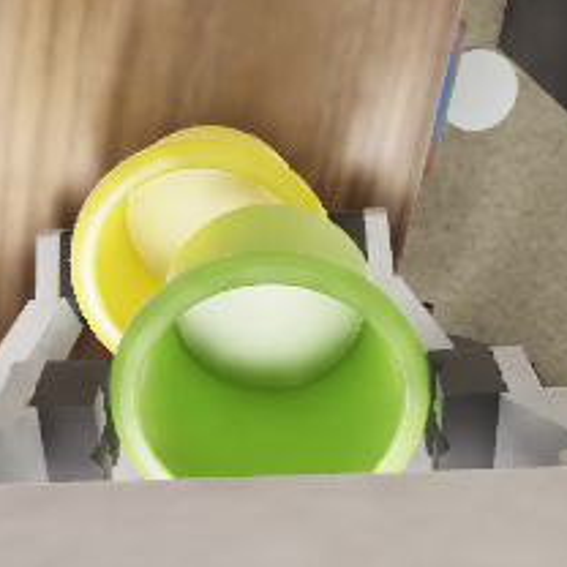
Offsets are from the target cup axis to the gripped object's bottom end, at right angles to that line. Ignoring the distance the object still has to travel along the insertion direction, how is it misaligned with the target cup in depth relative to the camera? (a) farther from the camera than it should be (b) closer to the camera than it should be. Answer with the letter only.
b
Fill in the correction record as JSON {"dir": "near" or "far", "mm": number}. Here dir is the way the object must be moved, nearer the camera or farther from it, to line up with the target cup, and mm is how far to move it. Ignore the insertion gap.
{"dir": "far", "mm": 3}
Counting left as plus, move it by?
13 mm
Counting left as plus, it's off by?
-13 mm
